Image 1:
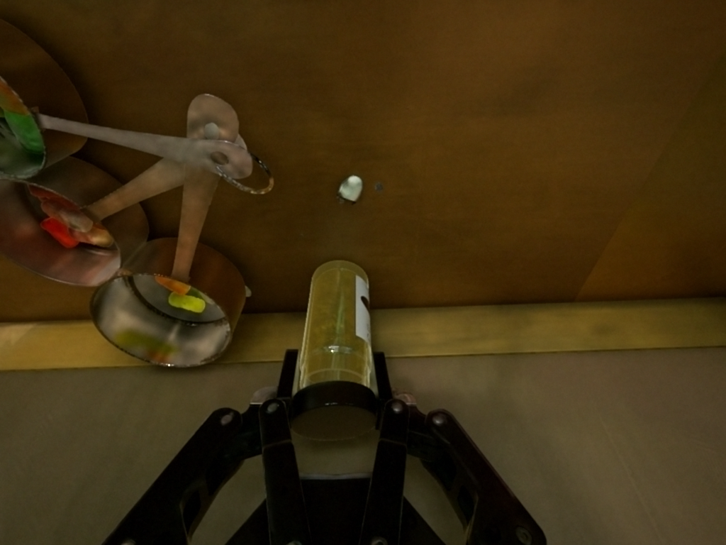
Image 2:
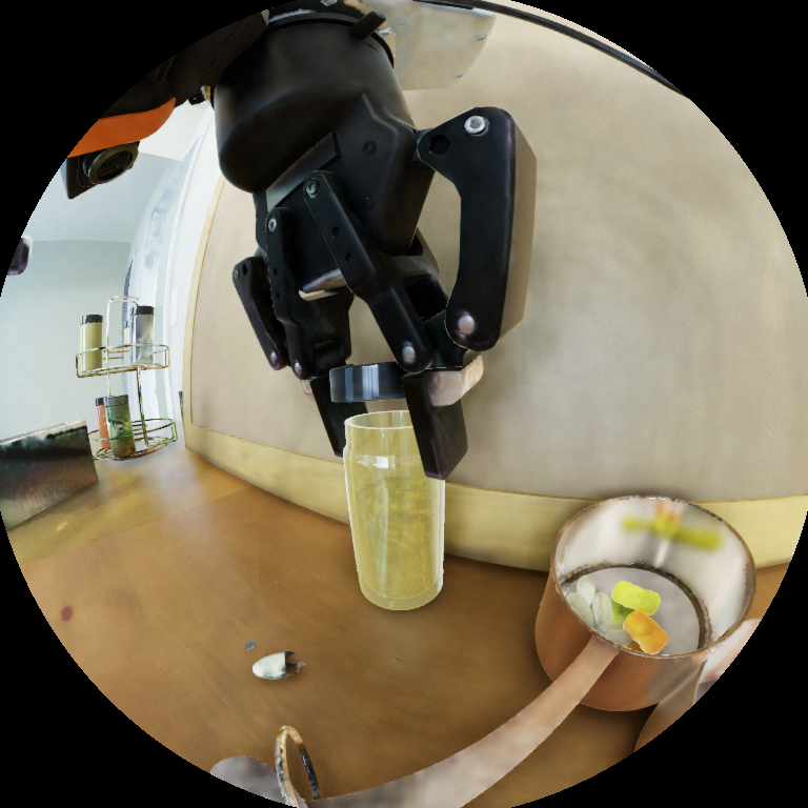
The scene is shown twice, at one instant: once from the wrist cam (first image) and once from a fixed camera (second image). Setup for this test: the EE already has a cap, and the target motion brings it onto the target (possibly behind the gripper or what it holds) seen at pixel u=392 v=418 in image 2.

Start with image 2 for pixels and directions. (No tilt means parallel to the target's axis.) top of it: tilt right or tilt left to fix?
right

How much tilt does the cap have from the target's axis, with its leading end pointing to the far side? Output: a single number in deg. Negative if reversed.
-3

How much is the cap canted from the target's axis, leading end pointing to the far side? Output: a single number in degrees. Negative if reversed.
-3
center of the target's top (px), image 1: [334, 387]
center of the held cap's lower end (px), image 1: [334, 401]
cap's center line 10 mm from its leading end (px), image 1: [334, 420]
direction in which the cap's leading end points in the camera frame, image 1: [-0.08, -0.68, 0.73]
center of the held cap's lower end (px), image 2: [388, 396]
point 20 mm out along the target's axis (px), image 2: [390, 368]
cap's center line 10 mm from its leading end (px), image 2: [386, 370]
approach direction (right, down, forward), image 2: [0.04, 0.99, 0.14]
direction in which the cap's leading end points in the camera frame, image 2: [0.07, 0.99, 0.08]
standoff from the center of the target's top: 9.2 mm
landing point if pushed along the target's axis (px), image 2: [389, 419]
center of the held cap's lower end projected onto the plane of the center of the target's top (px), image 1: [334, 385]
